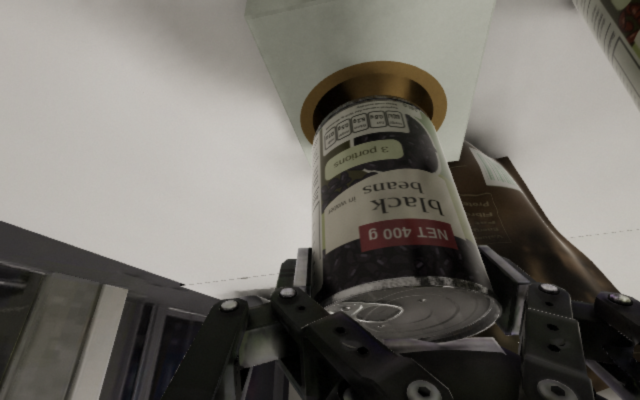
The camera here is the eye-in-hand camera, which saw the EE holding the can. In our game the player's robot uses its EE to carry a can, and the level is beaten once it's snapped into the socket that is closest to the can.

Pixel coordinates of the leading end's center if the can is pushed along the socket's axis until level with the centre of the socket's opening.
(369, 120)
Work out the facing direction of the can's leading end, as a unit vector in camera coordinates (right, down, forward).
[-0.02, -0.78, 0.63]
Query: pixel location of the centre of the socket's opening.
(371, 121)
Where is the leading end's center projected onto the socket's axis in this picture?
(374, 146)
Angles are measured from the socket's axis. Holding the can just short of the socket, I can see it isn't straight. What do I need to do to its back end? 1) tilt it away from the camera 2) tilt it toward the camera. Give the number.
1
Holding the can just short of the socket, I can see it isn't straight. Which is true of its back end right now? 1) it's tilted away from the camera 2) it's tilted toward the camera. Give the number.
2
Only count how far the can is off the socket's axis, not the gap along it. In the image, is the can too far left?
Yes
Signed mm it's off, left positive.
1.1 mm
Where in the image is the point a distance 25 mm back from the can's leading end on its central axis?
(377, 176)
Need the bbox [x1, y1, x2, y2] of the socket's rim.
[312, 73, 433, 156]
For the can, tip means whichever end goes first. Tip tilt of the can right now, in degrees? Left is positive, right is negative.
+3°
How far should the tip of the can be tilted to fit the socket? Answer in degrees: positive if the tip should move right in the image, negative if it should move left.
+3°
